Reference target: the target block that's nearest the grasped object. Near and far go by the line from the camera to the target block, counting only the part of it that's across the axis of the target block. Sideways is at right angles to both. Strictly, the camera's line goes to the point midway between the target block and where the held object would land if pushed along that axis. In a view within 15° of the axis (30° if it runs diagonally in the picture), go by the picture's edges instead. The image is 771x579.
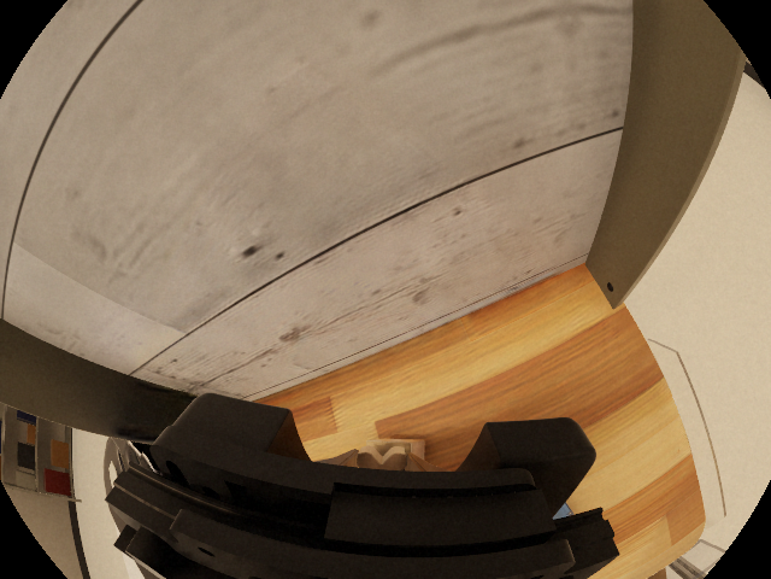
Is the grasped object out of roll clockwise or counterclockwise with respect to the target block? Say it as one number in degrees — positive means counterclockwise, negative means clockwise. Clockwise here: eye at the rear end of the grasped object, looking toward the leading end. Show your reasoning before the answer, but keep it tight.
Across its leading end, its midline runs from (359, 465) to (404, 466)
Matched to the target block, that would run from (359, 465) to (404, 466)
So it's rolled about 0°
Answer: 0
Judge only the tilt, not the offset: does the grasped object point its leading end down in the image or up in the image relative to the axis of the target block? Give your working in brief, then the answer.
Leading end at (382, 466)
10 mm back along its center line: (381, 470)
If it were straight, that would be at (374, 468)
The difference has a component of 3.5 px down in the image
At about 1.75 px/mm, that's 3.5 / 1.75 = 2.0 mm
Its rear end leans asin(2.0 / 10) = 12° that way, so its leading end points up in the image
Answer: Up
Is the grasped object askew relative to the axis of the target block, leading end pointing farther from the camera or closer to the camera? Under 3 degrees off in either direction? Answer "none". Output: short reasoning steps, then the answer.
Leading end at (382, 466)
10 mm back along its center line: (381, 470)
If it were straight, that would be at (374, 468)
The difference has a component of 5.3 px closer to the camera
At about 1.66 px/mm, that's 5.3 / 1.66 = 3.2 mm
Its rear end leans asin(3.2 / 10) = 19° that way, so its leading end points farther from the camera
Answer: Farther
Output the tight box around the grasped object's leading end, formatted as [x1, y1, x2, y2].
[359, 444, 405, 487]
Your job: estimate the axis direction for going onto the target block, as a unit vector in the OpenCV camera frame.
[0.38, 0.41, 0.83]
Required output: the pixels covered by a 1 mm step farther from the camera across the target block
1.5
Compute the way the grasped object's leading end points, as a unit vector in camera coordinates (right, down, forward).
[0.01, 0.37, 0.93]
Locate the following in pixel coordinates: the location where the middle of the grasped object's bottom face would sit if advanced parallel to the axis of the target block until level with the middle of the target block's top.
(386, 465)
